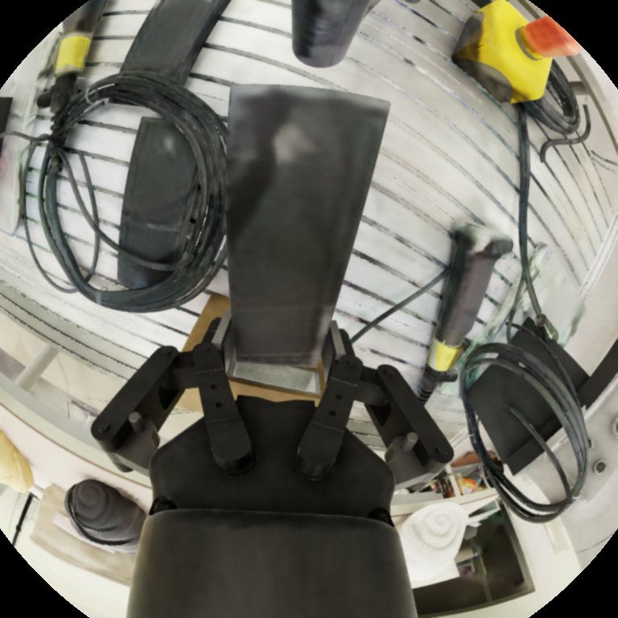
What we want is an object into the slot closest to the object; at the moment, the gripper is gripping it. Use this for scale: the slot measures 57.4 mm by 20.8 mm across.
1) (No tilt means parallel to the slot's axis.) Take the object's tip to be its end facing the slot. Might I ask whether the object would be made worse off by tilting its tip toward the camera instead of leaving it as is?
No
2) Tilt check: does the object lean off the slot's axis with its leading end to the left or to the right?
right
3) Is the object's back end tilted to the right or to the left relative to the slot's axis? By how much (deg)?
9° left
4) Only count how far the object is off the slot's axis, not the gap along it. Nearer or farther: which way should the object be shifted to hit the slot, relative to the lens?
Nearer
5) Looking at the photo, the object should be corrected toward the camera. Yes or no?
Yes
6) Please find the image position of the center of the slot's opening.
(276, 374)
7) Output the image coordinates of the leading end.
(277, 354)
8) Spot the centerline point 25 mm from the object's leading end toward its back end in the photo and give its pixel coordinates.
(278, 331)
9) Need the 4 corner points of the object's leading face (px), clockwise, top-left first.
(240, 340), (316, 346), (317, 368), (236, 362)
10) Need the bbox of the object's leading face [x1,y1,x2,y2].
[236, 340, 317, 368]
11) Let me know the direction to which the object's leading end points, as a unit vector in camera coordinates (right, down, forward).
[-0.11, 0.71, 0.70]
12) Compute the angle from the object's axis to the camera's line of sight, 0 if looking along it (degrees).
35
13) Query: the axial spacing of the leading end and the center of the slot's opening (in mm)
11.3
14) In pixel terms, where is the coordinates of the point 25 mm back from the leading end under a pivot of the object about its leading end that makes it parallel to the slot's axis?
(287, 325)
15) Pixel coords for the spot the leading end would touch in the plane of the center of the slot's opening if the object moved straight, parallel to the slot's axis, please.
(273, 366)
